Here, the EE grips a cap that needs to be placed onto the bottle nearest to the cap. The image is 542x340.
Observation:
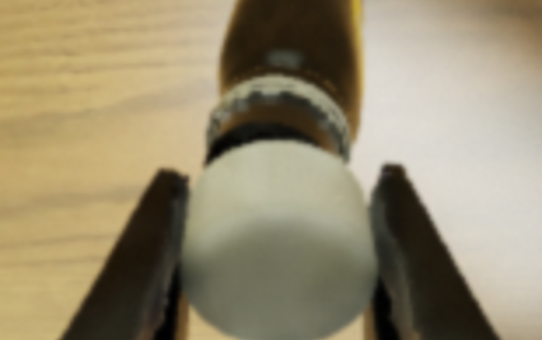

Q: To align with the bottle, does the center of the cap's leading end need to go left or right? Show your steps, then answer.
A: Leading end at (276, 215), bottle at (267, 182)
Gap along the axis ≈ 8.6 mm
Pushed straight on, it lands at (283, 185)
Its miss has a component of 16.0 px right
Scale that way ≈ 5.55 px/mm
Offset = 16.0 / 5.55 = 2.9 mm
=> Left

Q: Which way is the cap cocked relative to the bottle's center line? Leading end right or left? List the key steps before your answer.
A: Leading end at (276, 215)
10 mm back along its center line: (277, 257)
If it were straight, that would be at (267, 255)
The difference has a component of 9.6 px right
At about 6.62 px/mm, that's 9.6 / 6.62 = 1.5 mm
Its back end leans asin(1.5 / 10) = 9° that way, so its leading end points left
=> Left

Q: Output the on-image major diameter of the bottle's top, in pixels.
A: 135 px

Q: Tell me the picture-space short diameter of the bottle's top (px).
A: 109 px

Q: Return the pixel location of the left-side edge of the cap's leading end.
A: (189, 201)

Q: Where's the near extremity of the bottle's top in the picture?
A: (280, 125)

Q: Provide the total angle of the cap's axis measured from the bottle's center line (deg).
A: 8 deg
